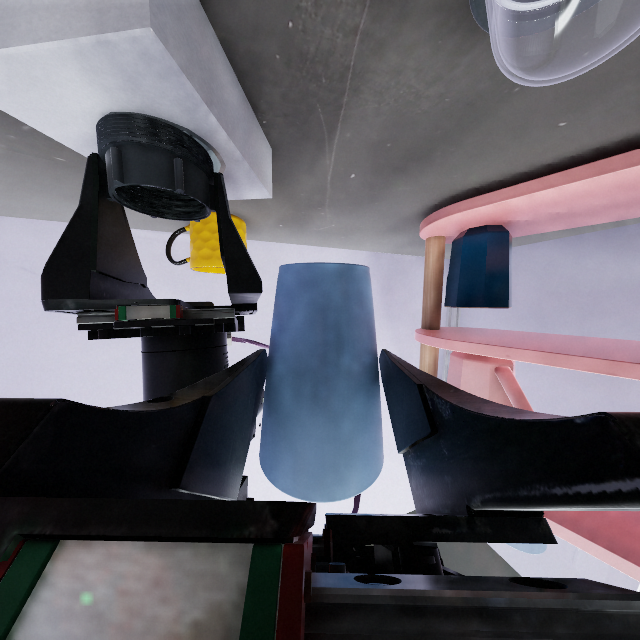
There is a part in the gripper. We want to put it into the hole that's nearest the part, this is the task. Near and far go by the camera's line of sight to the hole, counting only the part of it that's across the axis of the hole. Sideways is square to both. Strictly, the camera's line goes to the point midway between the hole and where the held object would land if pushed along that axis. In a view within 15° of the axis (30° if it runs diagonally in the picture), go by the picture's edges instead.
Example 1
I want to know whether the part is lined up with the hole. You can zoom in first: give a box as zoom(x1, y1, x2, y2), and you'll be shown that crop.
zoom(30, 0, 330, 300)
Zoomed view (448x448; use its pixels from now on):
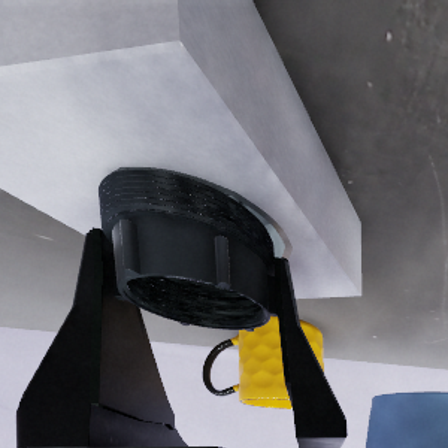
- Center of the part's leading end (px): [195, 224]
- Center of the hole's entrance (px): [208, 231]
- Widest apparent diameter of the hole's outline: 182 px
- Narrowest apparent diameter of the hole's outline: 73 px
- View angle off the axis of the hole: 63°
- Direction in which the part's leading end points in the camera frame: [-0.01, -1.00, -0.08]
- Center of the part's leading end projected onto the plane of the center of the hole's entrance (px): [195, 223]
